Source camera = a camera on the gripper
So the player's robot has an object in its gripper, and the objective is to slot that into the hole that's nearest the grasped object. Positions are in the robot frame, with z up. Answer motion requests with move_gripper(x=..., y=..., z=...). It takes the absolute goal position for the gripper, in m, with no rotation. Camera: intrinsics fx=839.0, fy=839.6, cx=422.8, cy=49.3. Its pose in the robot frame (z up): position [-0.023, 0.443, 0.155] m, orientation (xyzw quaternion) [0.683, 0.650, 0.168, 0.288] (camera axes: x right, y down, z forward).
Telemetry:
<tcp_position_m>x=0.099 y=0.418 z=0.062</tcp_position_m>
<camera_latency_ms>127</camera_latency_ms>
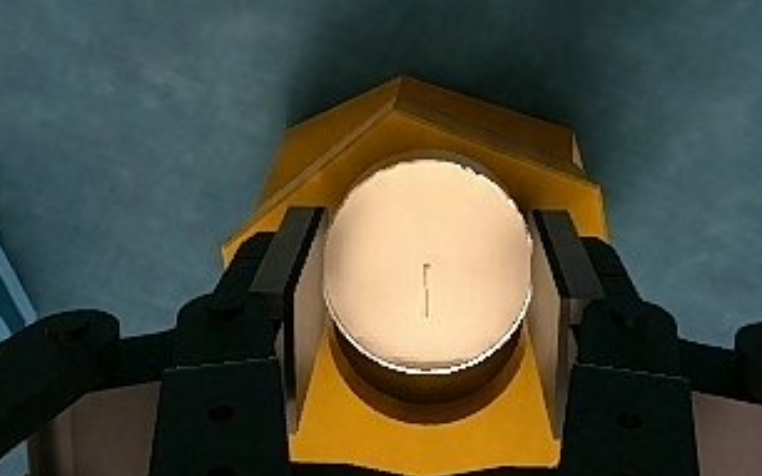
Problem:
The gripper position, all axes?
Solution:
x=0.099 y=0.418 z=0.062
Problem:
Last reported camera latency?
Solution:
127 ms
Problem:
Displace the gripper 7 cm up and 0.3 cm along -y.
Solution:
move_gripper(x=0.099, y=0.415, z=0.132)
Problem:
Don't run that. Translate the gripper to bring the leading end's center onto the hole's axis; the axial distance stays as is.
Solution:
move_gripper(x=0.113, y=0.418, z=0.072)
